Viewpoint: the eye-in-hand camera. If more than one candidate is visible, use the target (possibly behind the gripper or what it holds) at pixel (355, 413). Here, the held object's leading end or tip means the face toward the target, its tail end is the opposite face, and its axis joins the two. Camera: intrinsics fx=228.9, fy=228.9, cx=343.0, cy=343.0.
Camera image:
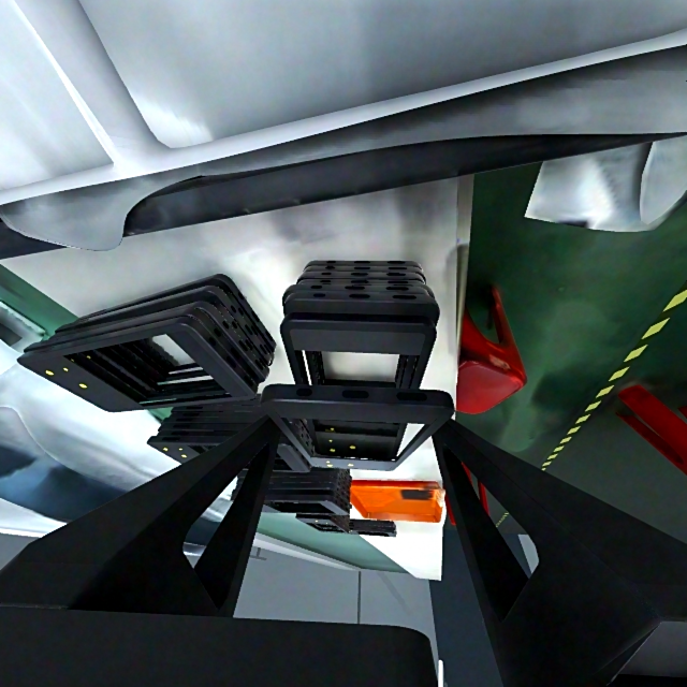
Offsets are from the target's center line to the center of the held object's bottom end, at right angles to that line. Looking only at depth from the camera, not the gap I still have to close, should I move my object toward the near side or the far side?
Toward the near side.

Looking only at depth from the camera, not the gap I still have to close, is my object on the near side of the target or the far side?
It's on the far side.

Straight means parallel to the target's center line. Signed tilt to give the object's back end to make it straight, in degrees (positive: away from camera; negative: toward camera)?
-10°

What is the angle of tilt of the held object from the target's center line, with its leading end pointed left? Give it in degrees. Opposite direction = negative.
2

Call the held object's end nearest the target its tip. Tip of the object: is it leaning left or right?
Left.

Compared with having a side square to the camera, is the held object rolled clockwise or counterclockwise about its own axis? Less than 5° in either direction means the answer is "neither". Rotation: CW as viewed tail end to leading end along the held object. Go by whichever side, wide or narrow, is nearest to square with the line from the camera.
neither

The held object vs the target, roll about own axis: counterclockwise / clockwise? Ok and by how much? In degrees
clockwise, 1°
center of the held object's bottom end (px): (353, 439)
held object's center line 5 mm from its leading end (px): (353, 447)
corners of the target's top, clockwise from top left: (274, 319), (442, 324), (395, 461), (315, 455)
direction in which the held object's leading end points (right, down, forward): [0.05, -0.81, 0.59]
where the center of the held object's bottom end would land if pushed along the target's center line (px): (354, 417)
